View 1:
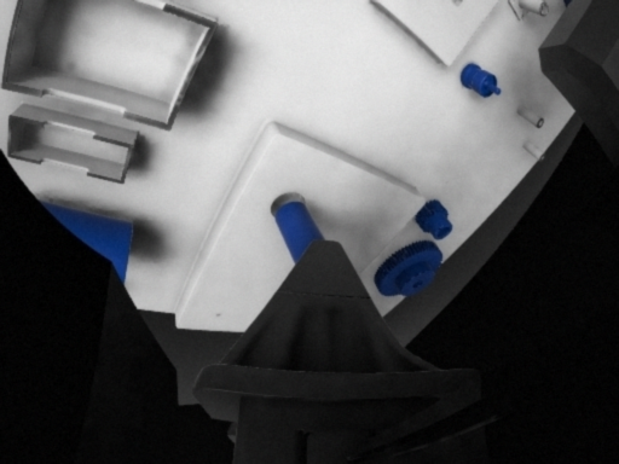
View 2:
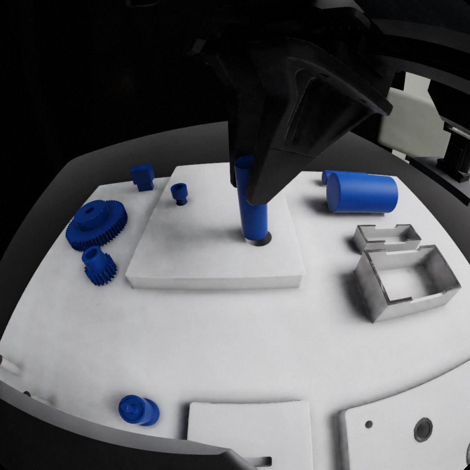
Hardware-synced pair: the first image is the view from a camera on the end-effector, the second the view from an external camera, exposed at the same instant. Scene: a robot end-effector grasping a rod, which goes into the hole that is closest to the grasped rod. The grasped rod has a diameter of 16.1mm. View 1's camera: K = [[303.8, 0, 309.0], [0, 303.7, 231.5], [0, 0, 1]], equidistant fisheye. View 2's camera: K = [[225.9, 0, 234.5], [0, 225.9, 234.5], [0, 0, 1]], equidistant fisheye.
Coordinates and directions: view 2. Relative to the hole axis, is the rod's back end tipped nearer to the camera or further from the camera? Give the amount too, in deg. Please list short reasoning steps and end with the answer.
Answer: Leading end at [255, 232]
30 mm back along its center line: [252, 192]
If it were straight, that would be at [255, 191]
The difference has a component of 1.3 px nearer to the camera
At about 0.94 px/mm, that's 1.3 / 0.94 = 1.4 mm
Its back end leans asin(1.4 / 30) = 3° that way, so its leading end points further from the camera
Final answer: 3 deg nearer
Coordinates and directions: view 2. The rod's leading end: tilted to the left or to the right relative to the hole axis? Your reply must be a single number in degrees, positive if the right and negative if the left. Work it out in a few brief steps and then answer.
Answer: Leading end at [255, 232]
30 mm back along its center line: [252, 192]
If it were straight, that would be at [255, 191]
The difference has a component of 2.8 px to the left
At about 1.82 px/mm, that's 2.8 / 1.82 = 1.5 mm
Its back end leans asin(1.5 / 30) = 3° that way, so its leading end points to the right
Final answer: 3
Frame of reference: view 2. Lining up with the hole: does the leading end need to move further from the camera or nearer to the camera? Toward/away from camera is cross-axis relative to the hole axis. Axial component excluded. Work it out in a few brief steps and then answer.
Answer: View 2: leading end at [255, 232], hole at [258, 236]
View 1: leading end at [291, 214], hole at [288, 207]
Let g be the gap along the axis, d the offset away from view 2's camera, and s the offset to the right in view 2
s ≈ -2.1 mm
In view 2 it looks 3.0 mm out along the axis: 0.74 g + 0.67 d + 0.01 s = 3.0
In view 1 it looks -0.1 mm across the axis (right is positive): -0.77 d - 0.64 s = -0.1
Solving: g = 2.4 mm, d = 1.9 mm
Final answer: nearer
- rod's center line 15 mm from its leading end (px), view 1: [302, 236]
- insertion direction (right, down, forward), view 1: [-0.31, -0.70, 0.65]
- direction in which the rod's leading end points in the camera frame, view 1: [-0.37, -0.68, 0.64]
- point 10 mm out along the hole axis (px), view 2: [258, 224]
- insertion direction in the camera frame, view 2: [0.05, 0.74, 0.67]
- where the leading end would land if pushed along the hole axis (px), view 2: [255, 234]
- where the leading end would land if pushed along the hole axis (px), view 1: [289, 211]
